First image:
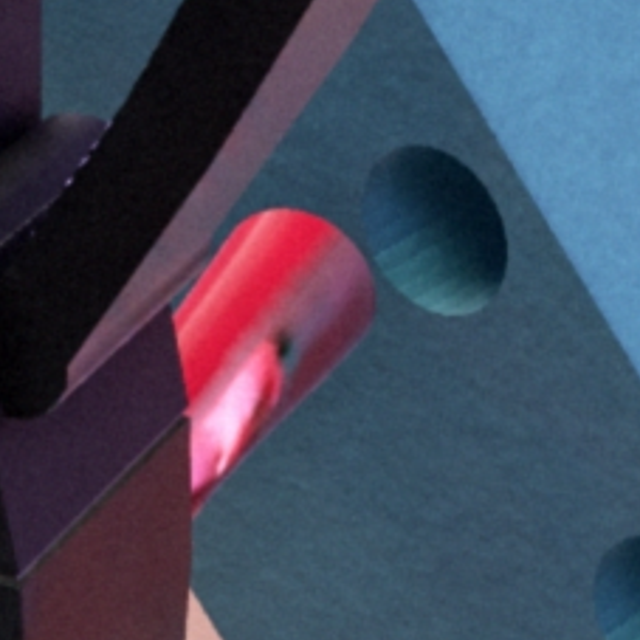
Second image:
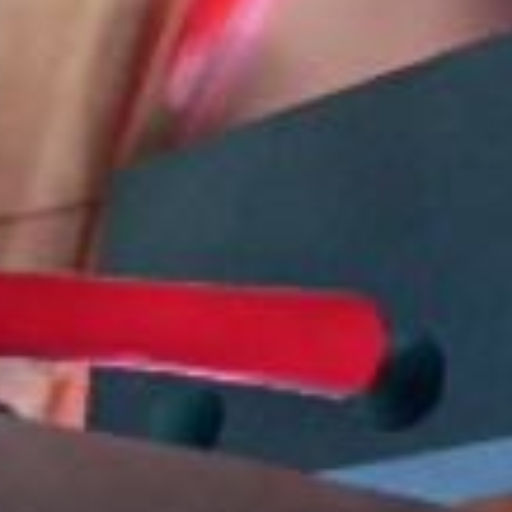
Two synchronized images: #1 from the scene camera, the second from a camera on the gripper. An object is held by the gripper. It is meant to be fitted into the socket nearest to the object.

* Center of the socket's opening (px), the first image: (433, 230)
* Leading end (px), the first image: (299, 283)
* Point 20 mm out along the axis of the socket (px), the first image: (309, 302)
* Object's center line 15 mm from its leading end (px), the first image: (243, 357)
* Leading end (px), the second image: (343, 344)
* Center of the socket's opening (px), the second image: (397, 378)
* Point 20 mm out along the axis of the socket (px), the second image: (333, 344)
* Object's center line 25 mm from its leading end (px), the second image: (219, 337)
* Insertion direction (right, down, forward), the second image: [0.60, 0.43, 0.67]
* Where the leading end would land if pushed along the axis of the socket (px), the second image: (408, 379)
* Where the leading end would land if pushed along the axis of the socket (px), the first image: (426, 210)

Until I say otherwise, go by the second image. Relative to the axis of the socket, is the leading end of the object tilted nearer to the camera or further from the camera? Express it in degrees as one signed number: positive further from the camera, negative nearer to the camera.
-4

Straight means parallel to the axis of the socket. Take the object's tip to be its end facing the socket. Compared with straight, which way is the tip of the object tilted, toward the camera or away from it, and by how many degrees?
Toward the camera, 4°

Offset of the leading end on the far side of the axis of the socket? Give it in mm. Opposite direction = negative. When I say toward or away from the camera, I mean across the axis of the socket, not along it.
-2.0

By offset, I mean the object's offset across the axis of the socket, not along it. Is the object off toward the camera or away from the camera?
toward the camera

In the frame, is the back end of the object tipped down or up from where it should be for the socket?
down

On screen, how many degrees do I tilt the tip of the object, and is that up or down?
18°, down

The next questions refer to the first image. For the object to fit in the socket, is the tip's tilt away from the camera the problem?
Yes
